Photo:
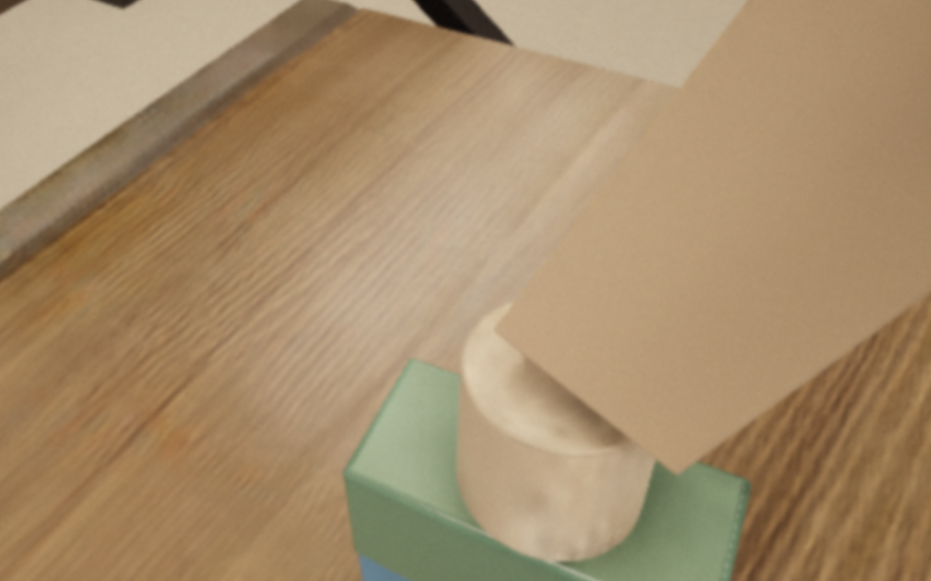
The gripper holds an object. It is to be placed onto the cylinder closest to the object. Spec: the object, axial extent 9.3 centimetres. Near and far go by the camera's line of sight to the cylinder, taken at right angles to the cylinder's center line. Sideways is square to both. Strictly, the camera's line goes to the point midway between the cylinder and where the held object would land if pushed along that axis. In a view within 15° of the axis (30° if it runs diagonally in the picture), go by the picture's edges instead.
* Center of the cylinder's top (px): [563, 365]
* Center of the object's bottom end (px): [612, 358]
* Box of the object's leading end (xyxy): [490, 256, 732, 477]
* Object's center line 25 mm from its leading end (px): [726, 249]
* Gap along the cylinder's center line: 8.3 mm
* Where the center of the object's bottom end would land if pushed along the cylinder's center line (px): [604, 395]

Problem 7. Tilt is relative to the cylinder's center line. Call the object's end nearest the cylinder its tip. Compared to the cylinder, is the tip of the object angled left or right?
Left.

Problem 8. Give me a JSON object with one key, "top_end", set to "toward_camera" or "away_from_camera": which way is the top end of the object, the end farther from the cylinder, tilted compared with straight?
{"top_end": "toward_camera"}

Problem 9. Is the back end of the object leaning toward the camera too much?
Yes

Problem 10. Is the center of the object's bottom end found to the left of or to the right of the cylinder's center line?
Right

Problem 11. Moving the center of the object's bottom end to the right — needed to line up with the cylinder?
No

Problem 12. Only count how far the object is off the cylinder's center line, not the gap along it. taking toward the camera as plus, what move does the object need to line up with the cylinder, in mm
-3.8 mm

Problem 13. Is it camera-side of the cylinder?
Yes.

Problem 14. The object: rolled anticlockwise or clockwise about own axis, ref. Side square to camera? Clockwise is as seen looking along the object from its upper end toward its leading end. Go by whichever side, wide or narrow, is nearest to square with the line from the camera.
Anticlockwise
